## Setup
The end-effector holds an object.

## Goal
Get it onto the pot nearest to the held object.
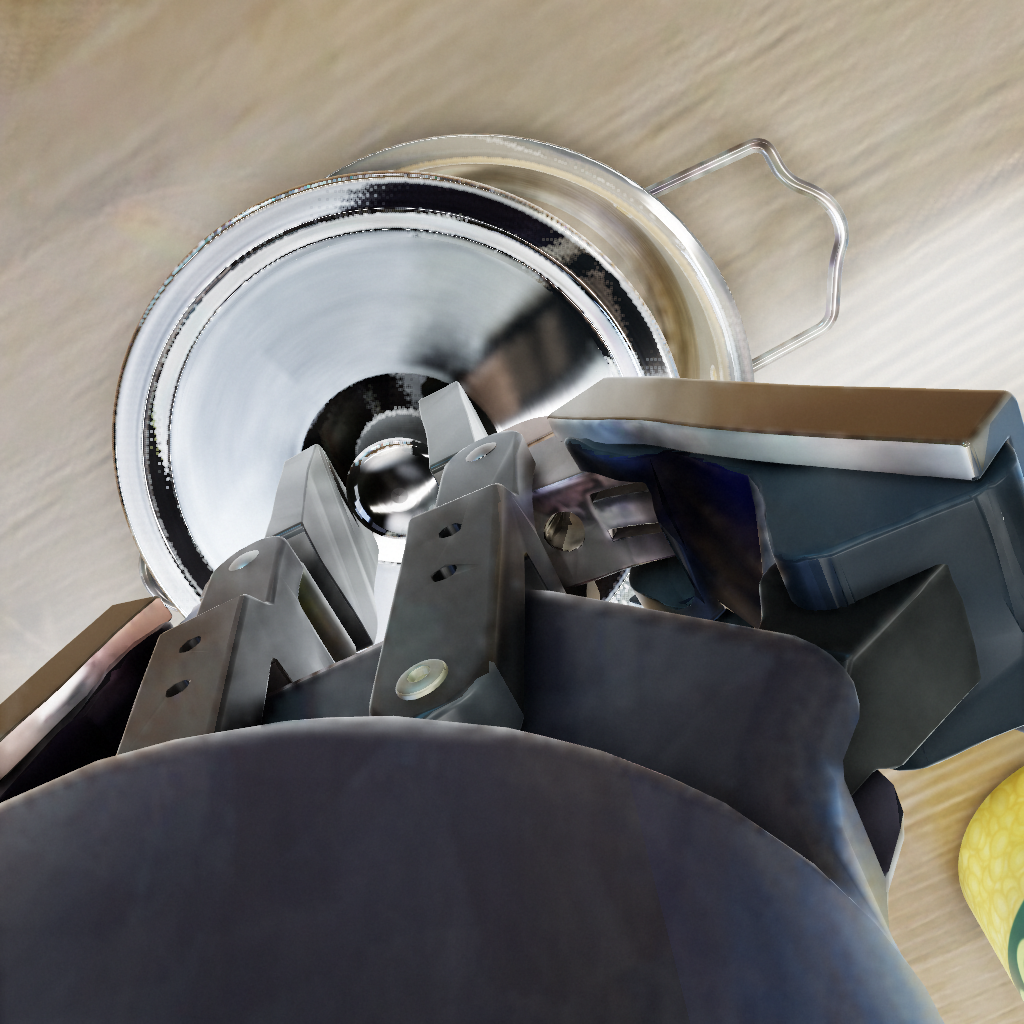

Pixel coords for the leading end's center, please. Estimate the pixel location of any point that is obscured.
(404, 464)

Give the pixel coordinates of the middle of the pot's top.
(479, 425)

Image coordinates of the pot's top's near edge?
(518, 134)

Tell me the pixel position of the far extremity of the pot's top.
(446, 667)

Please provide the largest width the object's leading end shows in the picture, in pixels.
487 px

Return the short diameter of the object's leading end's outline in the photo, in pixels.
454 px

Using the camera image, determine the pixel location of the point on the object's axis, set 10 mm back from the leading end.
(401, 484)

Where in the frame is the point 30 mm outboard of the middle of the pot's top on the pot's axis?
(477, 483)

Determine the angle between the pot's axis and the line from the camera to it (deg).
17.3 degrees

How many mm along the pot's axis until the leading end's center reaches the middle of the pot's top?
7 mm

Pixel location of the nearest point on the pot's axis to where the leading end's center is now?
(478, 436)

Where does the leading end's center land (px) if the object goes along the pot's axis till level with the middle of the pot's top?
(407, 451)

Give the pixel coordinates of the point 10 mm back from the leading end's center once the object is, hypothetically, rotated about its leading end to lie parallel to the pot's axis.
(400, 484)

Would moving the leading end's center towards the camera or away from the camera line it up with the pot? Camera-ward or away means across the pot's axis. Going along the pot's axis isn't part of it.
towards

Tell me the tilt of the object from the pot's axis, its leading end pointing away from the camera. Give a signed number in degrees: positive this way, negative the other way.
-0.8
